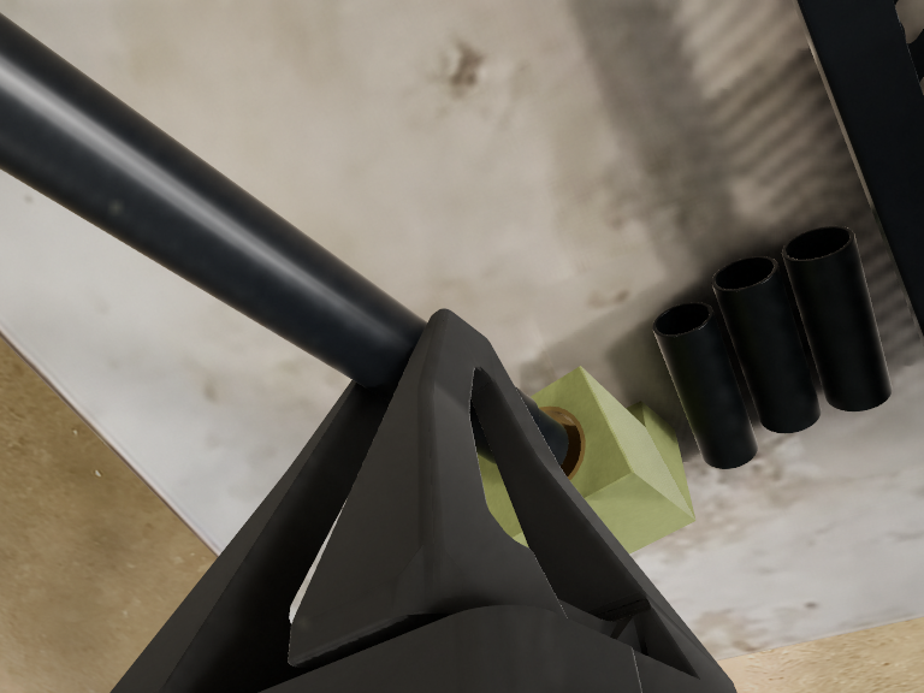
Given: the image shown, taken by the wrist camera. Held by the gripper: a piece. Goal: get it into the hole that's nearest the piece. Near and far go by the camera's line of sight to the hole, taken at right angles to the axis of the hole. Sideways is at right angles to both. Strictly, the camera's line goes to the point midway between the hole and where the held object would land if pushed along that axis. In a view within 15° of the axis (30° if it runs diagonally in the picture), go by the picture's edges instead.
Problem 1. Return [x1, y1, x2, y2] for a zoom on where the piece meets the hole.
[400, 260, 800, 660]
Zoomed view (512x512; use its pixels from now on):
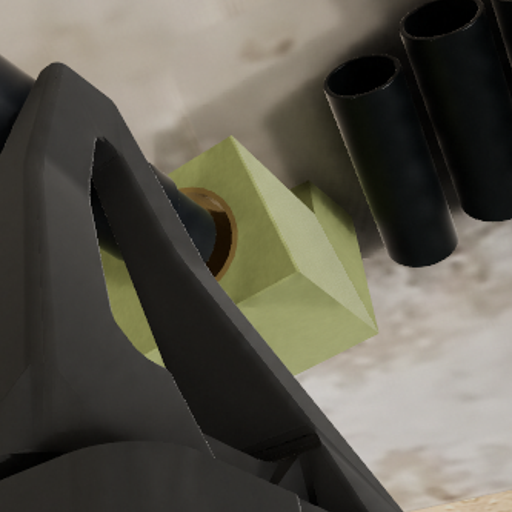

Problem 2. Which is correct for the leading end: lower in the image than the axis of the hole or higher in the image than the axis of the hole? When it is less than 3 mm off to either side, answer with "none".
none

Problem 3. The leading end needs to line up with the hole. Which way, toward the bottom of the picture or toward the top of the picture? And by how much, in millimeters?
0 mm

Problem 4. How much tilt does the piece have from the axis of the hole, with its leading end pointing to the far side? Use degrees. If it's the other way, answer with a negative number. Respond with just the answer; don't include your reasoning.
-12

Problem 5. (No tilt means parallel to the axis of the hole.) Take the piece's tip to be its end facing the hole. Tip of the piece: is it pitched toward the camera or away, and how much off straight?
Toward, 12°

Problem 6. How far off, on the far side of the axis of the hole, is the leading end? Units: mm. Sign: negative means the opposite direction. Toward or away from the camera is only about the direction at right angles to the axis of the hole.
-4

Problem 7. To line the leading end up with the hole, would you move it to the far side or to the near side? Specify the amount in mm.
4 mm to the far side
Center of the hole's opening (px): (183, 241)
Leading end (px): (182, 243)
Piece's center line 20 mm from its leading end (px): (113, 198)
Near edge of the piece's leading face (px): (208, 260)
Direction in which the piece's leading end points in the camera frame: [0.66, 0.48, 0.57]
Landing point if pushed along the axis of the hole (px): (198, 254)
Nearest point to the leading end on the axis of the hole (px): (167, 231)
